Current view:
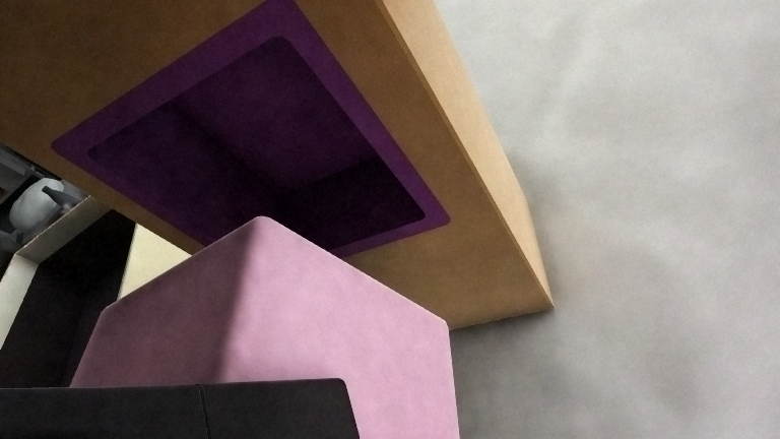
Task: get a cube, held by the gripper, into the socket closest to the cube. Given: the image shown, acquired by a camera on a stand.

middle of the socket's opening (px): [270, 188]
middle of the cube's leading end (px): [283, 313]
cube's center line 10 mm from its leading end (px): [278, 352]
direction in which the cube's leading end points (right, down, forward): [-0.02, -0.80, 0.60]
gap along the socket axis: 28.2 mm

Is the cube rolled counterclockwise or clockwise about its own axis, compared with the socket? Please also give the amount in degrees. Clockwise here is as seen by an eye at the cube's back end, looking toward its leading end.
9° counterclockwise

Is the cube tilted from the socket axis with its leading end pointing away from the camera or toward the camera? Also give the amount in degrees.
1° toward

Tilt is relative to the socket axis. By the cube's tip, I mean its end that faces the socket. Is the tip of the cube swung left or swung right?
It's swung left.

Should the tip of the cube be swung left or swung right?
It should be swung right.

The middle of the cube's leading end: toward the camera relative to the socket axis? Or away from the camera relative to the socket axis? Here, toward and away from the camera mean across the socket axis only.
away

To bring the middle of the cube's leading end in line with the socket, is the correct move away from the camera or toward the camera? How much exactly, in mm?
14.1 mm toward
